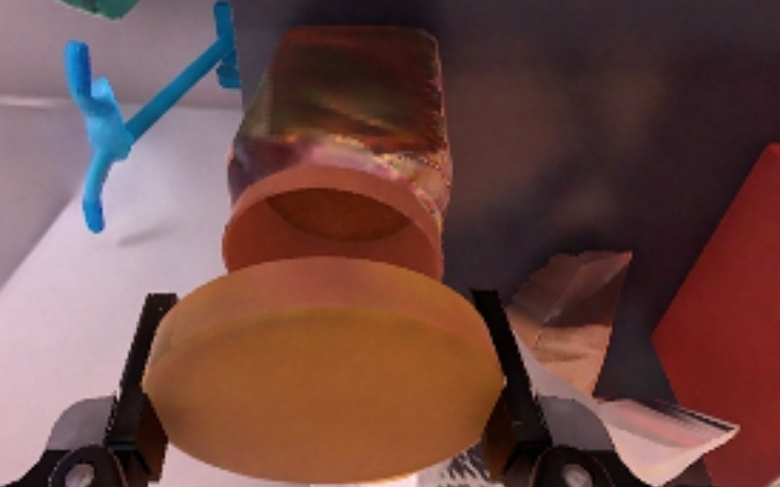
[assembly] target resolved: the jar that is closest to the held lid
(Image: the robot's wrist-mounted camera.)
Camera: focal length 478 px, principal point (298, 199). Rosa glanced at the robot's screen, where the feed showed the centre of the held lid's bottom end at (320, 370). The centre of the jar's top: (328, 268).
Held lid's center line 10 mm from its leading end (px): (321, 412)
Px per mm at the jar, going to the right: 3.0
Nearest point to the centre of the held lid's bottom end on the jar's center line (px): (307, 403)
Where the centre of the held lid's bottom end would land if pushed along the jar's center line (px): (340, 232)
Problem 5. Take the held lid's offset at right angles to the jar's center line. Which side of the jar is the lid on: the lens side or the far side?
the lens side
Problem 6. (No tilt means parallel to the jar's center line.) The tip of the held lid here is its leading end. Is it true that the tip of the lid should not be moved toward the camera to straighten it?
No
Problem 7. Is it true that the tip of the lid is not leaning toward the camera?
Yes
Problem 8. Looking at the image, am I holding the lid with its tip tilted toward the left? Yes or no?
Yes
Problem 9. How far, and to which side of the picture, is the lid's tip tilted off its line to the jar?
9° to the left
